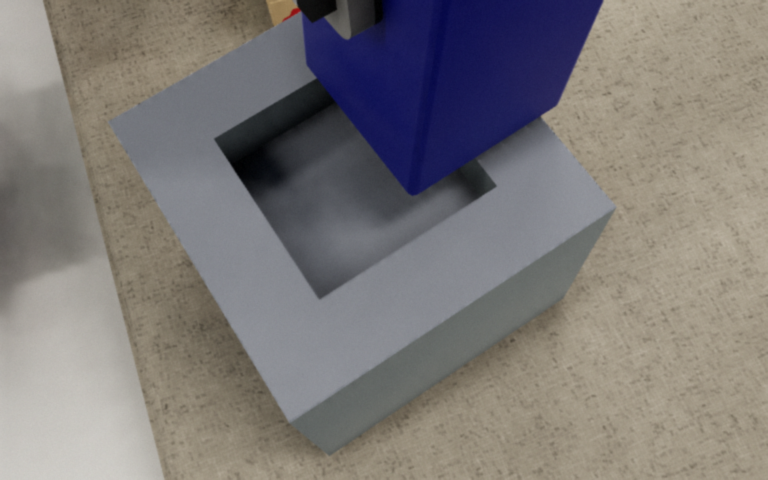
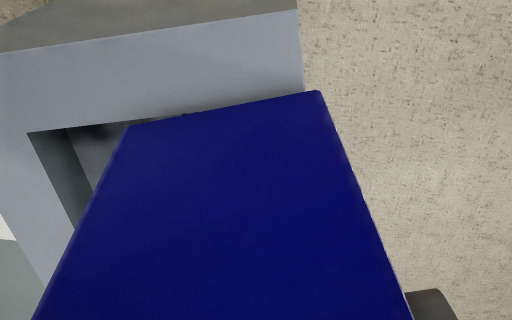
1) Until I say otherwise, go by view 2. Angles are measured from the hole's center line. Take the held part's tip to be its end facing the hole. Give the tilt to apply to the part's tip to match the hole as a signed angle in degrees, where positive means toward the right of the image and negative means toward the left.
+5°

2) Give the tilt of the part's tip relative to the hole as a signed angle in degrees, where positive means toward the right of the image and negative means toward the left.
-5°

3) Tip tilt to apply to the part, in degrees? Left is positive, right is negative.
-5°

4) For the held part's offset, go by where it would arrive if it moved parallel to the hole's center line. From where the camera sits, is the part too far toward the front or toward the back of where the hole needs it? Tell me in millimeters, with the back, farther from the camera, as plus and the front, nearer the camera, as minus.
-16 mm

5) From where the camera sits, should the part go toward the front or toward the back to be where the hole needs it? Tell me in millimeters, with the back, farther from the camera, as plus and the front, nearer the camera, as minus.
+16 mm

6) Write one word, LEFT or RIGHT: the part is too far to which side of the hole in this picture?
RIGHT

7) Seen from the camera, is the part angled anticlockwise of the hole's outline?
Yes

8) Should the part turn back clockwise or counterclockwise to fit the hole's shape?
clockwise

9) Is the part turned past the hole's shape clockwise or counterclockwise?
counterclockwise
